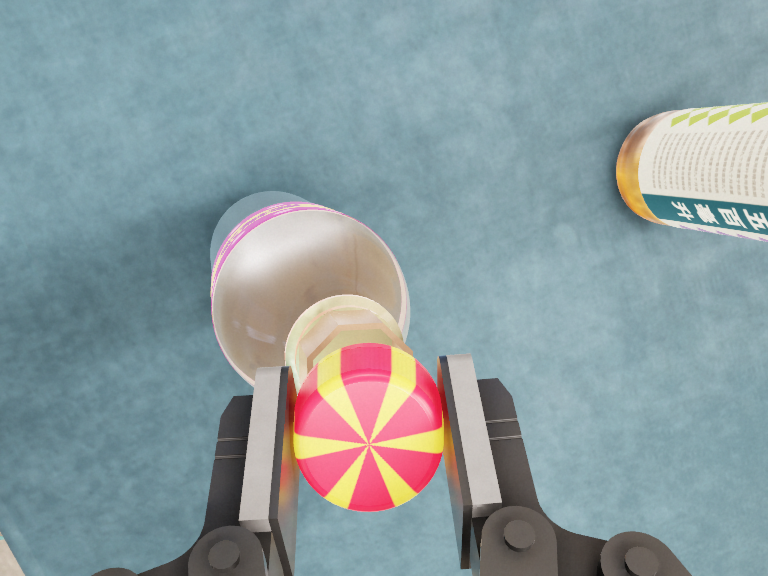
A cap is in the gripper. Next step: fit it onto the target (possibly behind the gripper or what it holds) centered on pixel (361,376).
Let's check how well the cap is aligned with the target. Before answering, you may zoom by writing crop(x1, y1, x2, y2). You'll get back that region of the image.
crop(260, 280, 500, 520)
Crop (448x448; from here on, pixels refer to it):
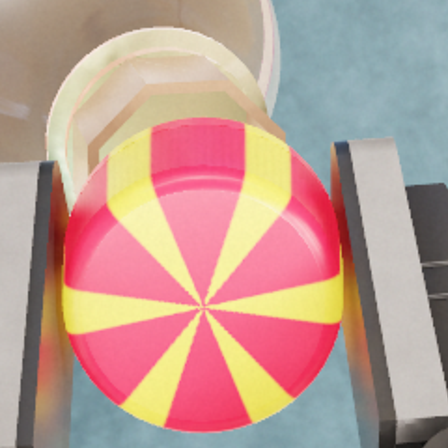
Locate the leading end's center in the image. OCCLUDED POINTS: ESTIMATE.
(203, 248)
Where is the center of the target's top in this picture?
(188, 179)
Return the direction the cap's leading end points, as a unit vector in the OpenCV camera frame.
[-0.02, -0.17, 0.98]
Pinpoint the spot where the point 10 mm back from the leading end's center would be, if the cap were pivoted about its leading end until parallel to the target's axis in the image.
(222, 279)
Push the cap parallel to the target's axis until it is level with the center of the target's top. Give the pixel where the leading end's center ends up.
(188, 225)
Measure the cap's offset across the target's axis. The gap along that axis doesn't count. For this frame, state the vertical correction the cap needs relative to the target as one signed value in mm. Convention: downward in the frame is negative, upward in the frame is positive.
+5.8 mm
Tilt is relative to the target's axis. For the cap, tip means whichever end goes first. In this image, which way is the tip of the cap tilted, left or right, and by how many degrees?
Right, 12 degrees
